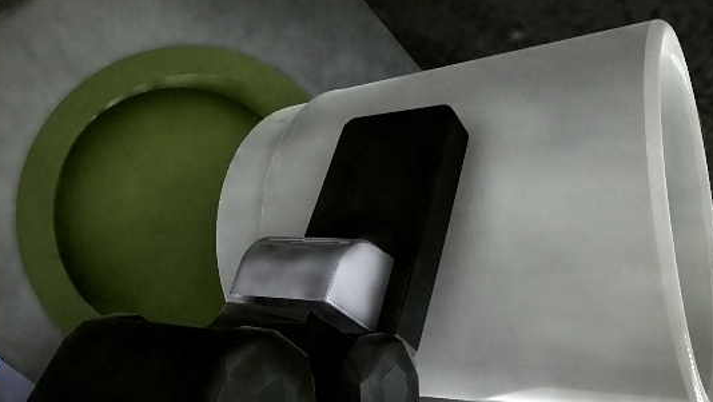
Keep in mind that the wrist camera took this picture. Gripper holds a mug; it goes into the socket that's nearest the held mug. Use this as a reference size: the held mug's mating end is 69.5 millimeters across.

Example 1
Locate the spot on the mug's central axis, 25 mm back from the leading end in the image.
[399, 232]

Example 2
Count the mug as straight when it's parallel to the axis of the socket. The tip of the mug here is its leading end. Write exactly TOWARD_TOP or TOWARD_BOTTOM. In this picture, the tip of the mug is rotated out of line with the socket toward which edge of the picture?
TOWARD_BOTTOM

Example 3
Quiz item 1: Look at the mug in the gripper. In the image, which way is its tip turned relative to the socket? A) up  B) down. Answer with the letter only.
B

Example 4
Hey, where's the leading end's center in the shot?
[314, 238]

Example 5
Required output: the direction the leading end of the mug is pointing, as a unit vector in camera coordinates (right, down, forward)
[-0.85, 0.12, 0.52]

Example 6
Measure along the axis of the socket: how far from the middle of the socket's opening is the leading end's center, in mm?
Can't tell exactly when looking along the axis: roughly 5 to 23 mm. A side view would settle it.

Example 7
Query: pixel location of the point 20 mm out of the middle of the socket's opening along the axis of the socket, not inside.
[231, 207]

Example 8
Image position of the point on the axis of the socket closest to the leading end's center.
[231, 207]

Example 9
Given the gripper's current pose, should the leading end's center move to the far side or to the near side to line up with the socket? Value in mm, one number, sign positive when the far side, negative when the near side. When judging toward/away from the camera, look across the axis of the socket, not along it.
-21.2

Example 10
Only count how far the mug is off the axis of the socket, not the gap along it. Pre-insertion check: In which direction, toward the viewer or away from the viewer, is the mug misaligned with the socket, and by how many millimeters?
Away from the viewer, 21.2 mm

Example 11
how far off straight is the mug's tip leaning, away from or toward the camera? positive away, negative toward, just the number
-27°

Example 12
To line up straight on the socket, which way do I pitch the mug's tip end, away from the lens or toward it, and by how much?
Away from the lens, 27°

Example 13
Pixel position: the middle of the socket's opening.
[208, 208]

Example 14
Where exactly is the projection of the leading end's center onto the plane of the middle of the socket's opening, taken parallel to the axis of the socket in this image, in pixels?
[284, 236]
